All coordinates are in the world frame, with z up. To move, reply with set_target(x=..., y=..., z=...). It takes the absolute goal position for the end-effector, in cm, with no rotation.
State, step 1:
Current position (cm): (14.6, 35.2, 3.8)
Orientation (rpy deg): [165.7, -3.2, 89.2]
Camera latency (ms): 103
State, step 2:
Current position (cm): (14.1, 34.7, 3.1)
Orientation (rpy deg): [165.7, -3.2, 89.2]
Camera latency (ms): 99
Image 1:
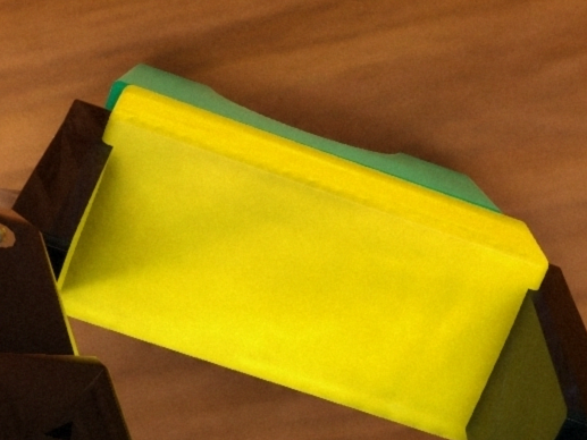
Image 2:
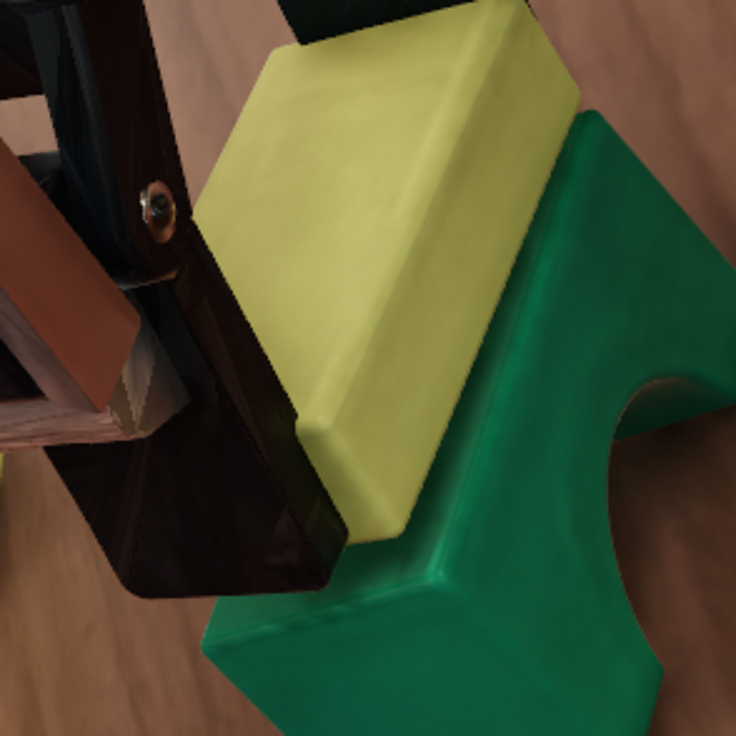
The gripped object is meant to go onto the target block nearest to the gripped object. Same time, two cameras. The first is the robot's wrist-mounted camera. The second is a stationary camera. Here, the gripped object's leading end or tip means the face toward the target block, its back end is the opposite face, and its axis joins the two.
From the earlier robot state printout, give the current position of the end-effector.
(14.1, 34.7, 3.1)
